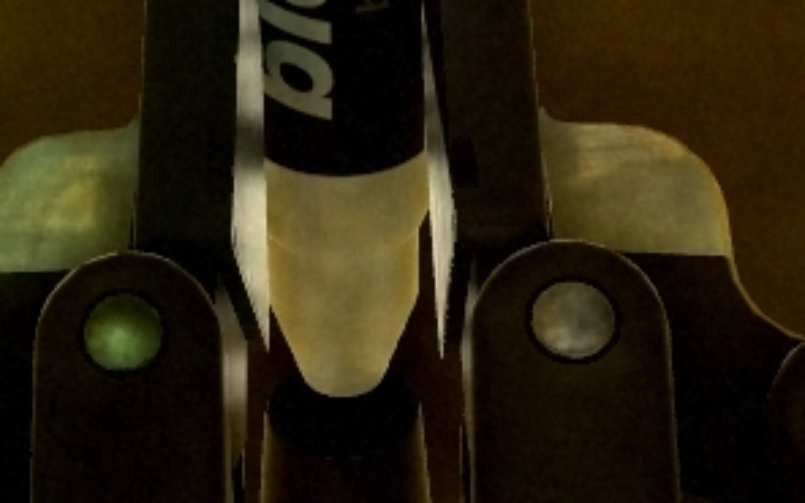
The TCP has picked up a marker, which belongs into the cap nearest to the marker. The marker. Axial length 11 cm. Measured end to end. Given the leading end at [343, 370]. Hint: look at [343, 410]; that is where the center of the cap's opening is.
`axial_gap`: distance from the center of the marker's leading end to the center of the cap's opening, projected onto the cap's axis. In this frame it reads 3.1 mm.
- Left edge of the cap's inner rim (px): [268, 412]
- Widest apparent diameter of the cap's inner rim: 149 px
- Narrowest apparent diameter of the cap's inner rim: 97 px
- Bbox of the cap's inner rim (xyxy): [268, 364, 417, 460]
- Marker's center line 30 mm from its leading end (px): [340, 109]
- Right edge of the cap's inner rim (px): [418, 409]
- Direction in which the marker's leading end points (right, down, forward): [0.02, 0.86, 0.52]
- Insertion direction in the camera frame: [0.02, 0.87, 0.50]
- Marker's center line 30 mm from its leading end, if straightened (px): [337, 105]
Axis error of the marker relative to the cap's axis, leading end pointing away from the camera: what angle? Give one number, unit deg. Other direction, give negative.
+1
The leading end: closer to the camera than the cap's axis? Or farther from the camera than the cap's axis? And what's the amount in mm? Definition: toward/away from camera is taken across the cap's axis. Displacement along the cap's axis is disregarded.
Farther, 2 mm
